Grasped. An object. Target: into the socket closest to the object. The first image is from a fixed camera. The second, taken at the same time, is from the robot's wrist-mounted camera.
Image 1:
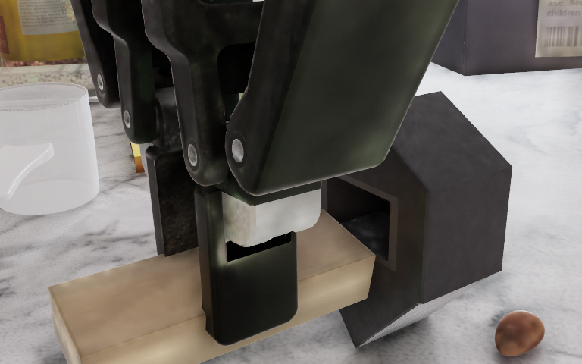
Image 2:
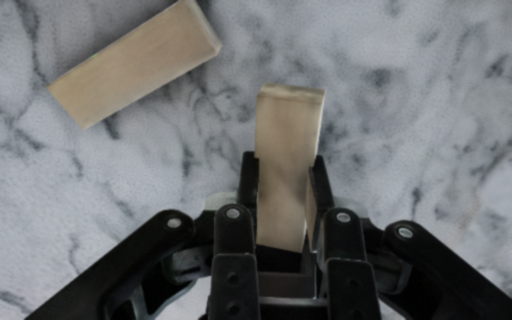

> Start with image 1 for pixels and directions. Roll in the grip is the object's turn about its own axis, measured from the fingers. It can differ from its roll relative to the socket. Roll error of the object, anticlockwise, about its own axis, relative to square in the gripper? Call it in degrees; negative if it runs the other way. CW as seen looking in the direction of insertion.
-13
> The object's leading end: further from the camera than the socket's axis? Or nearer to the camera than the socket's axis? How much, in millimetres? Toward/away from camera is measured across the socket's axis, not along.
6.6 mm further
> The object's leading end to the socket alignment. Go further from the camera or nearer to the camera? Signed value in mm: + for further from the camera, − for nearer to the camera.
-6.6
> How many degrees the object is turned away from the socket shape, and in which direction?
12° clockwise
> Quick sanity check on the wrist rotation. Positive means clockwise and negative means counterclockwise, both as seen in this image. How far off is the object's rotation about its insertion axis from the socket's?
12°
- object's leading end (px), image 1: (344, 251)
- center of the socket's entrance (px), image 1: (356, 215)
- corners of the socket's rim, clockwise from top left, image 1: (327, 172), (390, 201), (388, 261), (327, 226)
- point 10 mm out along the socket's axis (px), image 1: (326, 224)
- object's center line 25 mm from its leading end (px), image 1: (266, 278)
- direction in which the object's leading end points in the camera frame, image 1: [0.84, -0.21, 0.50]
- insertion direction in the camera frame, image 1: [0.84, -0.22, 0.51]
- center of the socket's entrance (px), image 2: (275, 258)
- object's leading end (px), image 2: (278, 237)
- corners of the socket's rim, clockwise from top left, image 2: (248, 244), (303, 246), (305, 273), (246, 270)
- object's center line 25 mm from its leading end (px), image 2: (282, 196)
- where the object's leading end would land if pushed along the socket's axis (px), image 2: (278, 242)
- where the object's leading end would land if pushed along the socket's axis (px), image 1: (353, 249)
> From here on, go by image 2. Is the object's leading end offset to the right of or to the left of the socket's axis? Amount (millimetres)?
0.6 mm right
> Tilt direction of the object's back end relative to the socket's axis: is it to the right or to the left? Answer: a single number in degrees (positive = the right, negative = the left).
0
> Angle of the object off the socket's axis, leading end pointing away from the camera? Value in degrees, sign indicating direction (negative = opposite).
0
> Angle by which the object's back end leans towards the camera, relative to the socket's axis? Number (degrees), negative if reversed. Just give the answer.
0
